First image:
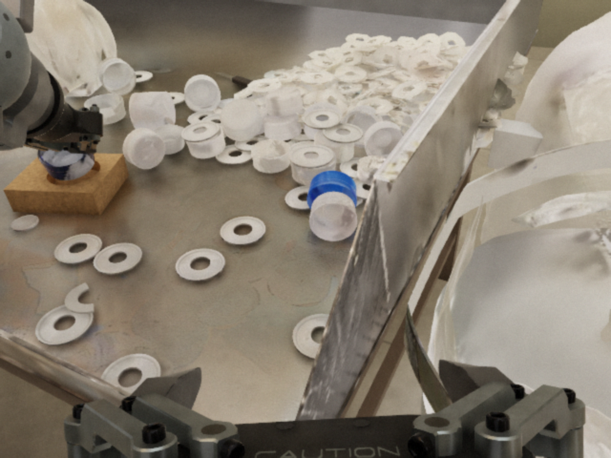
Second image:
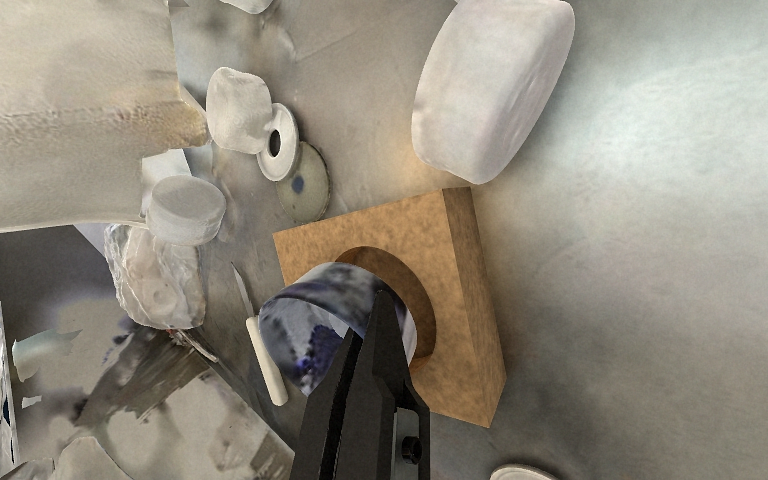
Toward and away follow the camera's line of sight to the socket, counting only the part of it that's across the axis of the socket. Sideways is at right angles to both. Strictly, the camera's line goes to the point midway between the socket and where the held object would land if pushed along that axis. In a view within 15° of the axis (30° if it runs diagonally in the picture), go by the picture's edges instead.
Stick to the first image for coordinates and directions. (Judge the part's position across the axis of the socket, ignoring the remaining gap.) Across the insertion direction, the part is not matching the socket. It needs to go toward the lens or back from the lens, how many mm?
Toward the lens, 3.0 mm.

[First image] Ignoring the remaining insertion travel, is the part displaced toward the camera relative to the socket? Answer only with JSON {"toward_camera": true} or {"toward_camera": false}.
{"toward_camera": false}

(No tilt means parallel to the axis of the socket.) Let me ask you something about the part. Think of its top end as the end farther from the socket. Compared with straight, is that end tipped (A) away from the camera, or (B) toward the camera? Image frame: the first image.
B

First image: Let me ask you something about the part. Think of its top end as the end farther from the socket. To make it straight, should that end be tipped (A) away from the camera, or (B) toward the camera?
A

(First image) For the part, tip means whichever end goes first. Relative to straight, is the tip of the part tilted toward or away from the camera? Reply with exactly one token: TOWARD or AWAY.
AWAY

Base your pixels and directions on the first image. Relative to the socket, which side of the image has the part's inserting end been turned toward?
Right

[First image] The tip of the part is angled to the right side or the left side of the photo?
It is angled to the right side.
